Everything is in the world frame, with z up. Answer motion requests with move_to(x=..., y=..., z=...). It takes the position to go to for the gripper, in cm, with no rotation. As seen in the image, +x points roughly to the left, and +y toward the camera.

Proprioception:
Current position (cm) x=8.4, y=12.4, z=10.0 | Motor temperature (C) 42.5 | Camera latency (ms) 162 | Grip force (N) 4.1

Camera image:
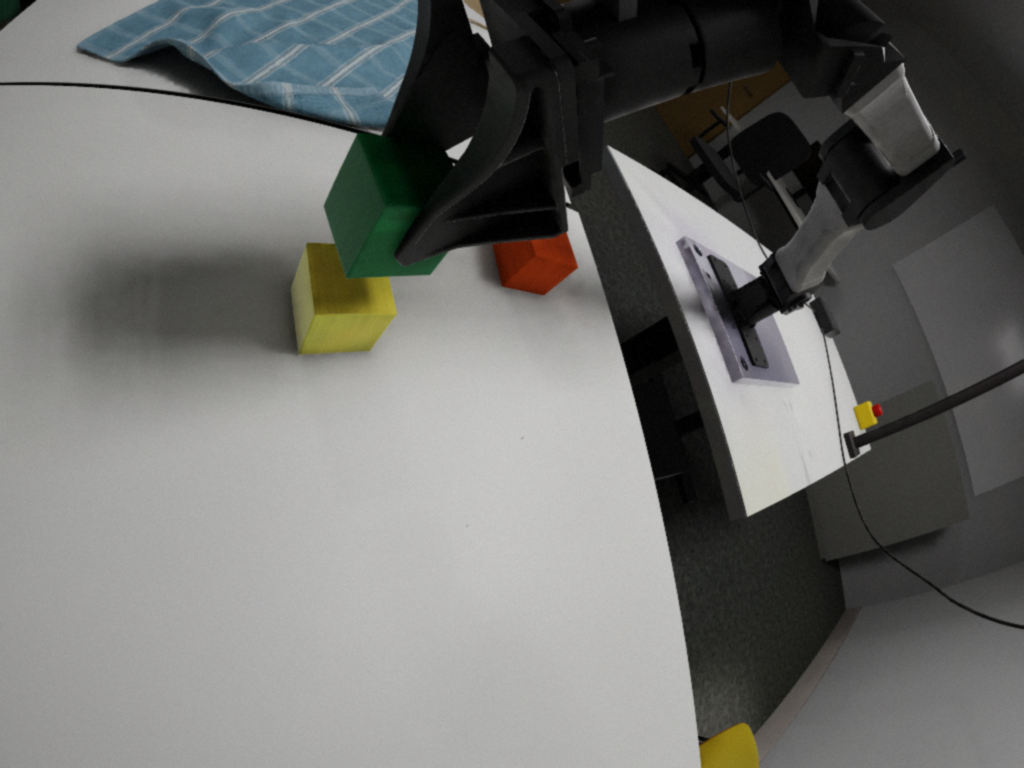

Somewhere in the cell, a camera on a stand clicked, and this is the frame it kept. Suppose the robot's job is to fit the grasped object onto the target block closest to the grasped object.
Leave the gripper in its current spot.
move_to(x=8.4, y=12.4, z=10.0)

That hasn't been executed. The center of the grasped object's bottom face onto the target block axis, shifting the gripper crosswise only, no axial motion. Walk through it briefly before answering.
Now at x=8.4, y=12.4, z=10.0
Move by x=0.3, y=0.2, z=0.0
x: 8.4 + 0.3 = 8.7
y: 12.4 + 0.2 = 12.6
z: 10.0 + 0.0 = 10.0
Answer: move_to(x=8.7, y=12.6, z=10.0)

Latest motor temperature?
42.5 C
